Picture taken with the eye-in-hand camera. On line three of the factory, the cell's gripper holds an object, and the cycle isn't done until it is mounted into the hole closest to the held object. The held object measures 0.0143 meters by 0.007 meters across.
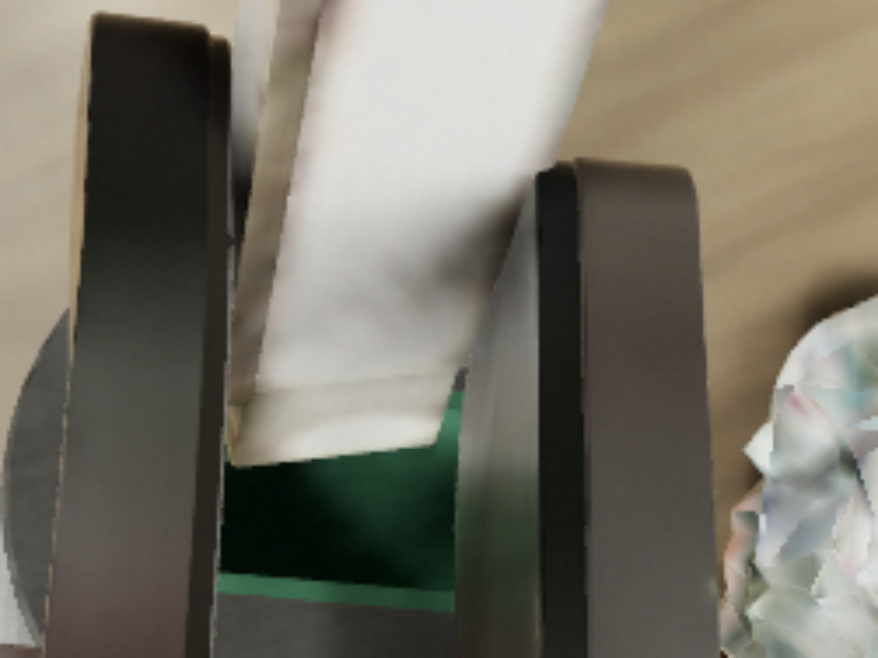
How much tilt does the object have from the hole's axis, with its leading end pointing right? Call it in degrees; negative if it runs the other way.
0
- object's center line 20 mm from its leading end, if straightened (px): (367, 262)
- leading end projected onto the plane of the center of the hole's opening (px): (314, 472)
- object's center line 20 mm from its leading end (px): (363, 264)

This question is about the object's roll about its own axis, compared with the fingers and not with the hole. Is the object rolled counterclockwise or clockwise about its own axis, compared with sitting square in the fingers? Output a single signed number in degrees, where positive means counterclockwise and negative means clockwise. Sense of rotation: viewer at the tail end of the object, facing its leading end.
12

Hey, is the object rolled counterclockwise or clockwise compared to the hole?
counterclockwise
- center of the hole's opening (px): (361, 493)

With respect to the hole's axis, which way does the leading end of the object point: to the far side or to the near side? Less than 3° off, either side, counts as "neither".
neither
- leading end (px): (327, 420)

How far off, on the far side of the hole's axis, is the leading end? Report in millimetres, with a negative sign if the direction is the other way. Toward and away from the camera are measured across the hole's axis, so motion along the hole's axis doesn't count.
0.5
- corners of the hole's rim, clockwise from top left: (208, 379), (532, 420), (517, 609), (184, 568)
